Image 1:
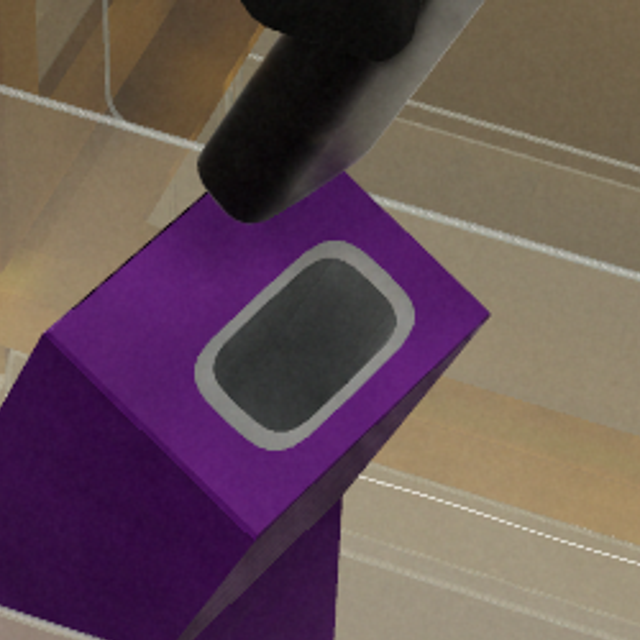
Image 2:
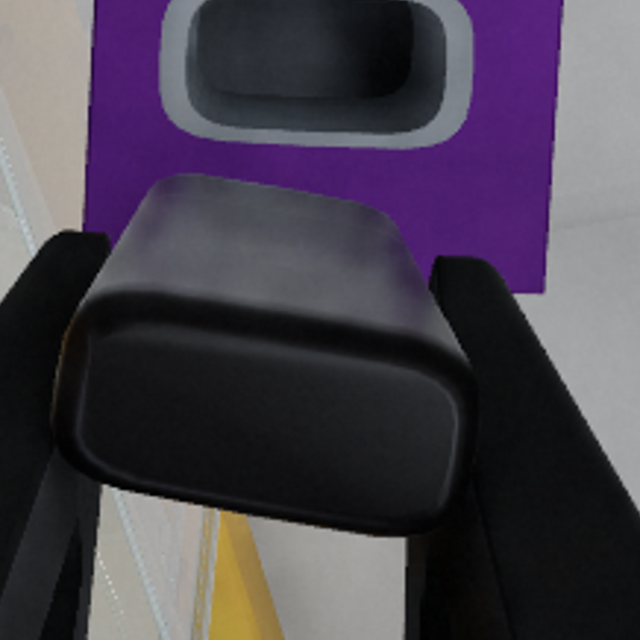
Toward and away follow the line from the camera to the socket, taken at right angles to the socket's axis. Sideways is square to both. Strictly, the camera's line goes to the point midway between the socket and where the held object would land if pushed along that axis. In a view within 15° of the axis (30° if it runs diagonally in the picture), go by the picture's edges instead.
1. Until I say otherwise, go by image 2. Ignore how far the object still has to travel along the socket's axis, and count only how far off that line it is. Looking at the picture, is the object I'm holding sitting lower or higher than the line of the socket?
lower
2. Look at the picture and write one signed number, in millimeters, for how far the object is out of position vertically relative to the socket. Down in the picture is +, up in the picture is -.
+12.0 mm
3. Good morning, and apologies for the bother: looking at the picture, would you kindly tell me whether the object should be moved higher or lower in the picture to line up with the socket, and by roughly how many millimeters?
Higher, by 12.0 mm
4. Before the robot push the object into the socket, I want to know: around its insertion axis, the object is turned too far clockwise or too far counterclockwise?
Too far clockwise
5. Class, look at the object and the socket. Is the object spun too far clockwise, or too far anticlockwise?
clockwise
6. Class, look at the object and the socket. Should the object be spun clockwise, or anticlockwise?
anticlockwise
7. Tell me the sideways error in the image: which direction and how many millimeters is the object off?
Left, 3.7 mm
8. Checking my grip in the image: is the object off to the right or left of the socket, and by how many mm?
Left, 3.7 mm
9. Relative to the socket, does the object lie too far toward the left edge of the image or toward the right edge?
It lies too far toward the left edge.
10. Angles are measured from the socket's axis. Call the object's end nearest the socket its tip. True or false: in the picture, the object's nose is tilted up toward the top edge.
False
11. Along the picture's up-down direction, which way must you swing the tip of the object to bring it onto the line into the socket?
Upward
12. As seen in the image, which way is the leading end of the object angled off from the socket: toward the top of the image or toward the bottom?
bottom
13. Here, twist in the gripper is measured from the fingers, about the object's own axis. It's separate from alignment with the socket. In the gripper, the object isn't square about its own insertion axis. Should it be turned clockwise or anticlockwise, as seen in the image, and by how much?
anticlockwise, 7°
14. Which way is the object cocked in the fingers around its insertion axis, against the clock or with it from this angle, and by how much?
With the clock, 7°
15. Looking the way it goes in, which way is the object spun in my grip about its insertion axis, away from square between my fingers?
Clockwise
